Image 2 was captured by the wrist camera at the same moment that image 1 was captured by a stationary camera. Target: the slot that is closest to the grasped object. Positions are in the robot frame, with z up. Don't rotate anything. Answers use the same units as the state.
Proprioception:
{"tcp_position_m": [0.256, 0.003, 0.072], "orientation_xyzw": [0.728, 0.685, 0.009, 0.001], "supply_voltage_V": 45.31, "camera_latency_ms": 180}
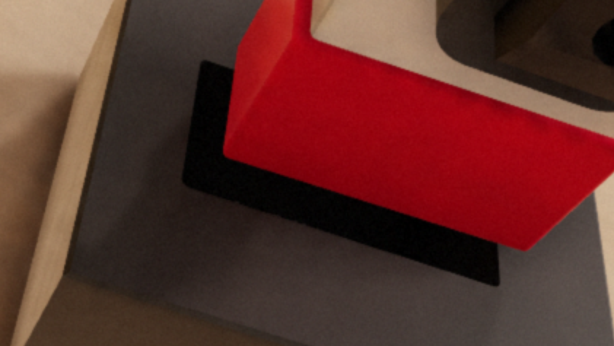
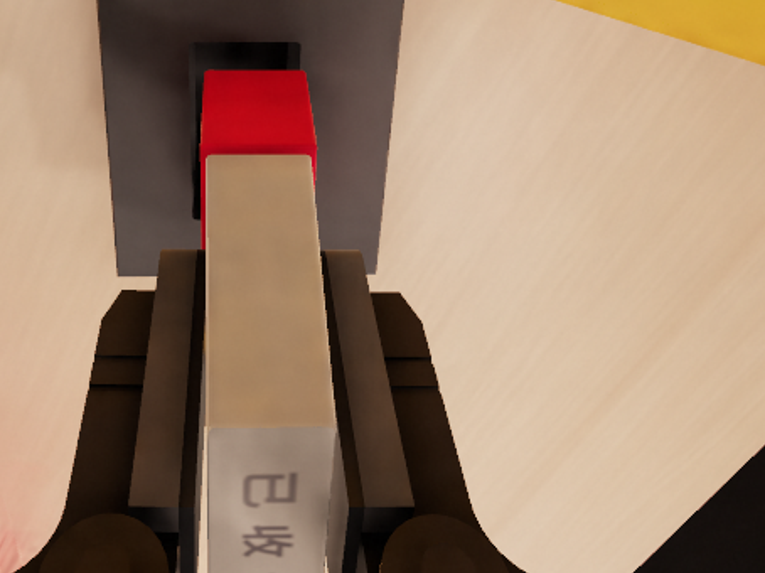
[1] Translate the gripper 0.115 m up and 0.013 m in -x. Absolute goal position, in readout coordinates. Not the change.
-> [0.243, 0.003, 0.187]
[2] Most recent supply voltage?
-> 45.31 V
